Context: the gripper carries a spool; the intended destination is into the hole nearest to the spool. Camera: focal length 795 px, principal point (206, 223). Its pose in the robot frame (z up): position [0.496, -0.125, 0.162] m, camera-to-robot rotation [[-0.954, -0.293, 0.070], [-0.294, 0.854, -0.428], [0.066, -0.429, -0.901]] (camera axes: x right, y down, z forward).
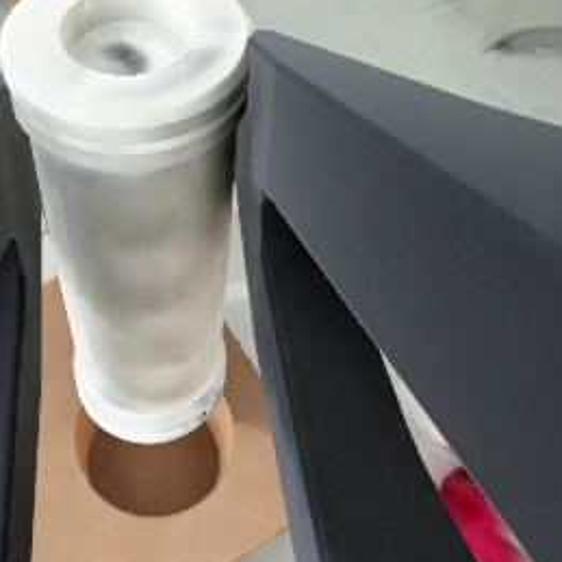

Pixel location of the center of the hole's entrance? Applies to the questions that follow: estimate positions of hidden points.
(154, 433)
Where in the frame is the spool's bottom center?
(151, 375)
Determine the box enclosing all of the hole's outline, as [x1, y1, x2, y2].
[75, 355, 234, 517]
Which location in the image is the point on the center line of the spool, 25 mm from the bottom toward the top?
(144, 268)
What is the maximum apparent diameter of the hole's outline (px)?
162
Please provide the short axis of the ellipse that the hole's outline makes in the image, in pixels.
158
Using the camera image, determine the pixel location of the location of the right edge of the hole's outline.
(234, 434)
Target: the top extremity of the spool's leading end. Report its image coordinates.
(154, 311)
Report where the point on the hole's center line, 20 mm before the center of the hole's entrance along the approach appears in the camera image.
(156, 401)
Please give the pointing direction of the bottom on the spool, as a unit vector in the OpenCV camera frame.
[-0.02, 0.61, 0.79]
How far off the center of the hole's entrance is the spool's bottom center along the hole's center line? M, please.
Hard to tell from nearly end-on: probably 0.0020 to 0.0150 m. A side view would settle it.
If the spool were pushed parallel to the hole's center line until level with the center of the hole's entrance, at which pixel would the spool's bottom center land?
(151, 397)
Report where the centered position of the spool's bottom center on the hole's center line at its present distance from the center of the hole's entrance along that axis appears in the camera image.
(155, 413)
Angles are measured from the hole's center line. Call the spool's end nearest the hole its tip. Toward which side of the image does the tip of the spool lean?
Right
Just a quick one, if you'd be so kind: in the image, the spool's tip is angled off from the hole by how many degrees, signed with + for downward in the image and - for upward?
+12°
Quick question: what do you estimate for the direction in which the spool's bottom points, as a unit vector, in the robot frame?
[-0.10, 0.19, -0.98]
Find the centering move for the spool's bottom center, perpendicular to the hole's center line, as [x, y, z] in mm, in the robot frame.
[-2.2, 4.7, 0.0]
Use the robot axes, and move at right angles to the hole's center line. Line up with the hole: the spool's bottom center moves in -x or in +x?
-x
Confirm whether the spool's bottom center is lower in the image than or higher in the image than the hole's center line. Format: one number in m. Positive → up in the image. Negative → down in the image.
0.0051
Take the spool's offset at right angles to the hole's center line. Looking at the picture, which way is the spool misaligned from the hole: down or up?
Up
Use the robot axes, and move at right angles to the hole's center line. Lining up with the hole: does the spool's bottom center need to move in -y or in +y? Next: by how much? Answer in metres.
0.0047 m +y
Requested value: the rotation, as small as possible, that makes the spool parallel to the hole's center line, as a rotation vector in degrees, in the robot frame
[-11, -6, 0]
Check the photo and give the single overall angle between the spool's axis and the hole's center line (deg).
12
